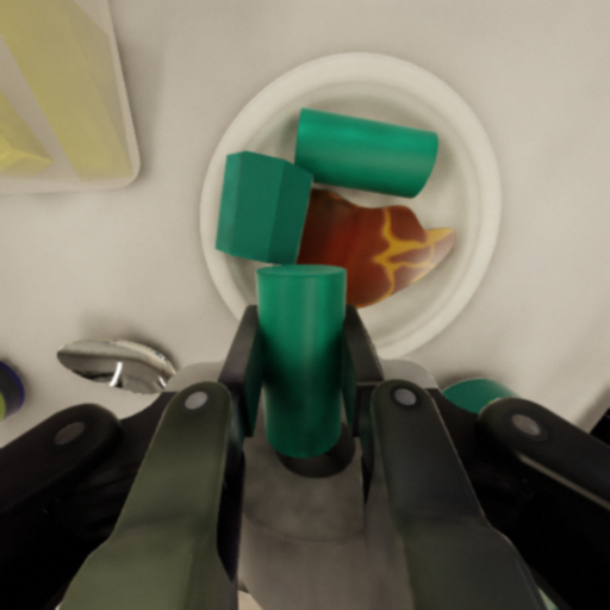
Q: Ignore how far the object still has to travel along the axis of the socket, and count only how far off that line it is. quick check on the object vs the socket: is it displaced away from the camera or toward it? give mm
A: toward the camera, 1.8 mm
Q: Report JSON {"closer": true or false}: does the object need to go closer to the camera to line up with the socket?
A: {"closer": false}
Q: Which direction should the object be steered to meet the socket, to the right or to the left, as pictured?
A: It should be steered to the right.
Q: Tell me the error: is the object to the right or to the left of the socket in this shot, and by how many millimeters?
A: To the left, 4.5 millimeters
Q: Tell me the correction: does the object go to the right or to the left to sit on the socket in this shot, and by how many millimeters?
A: To the right, 4.5 millimeters
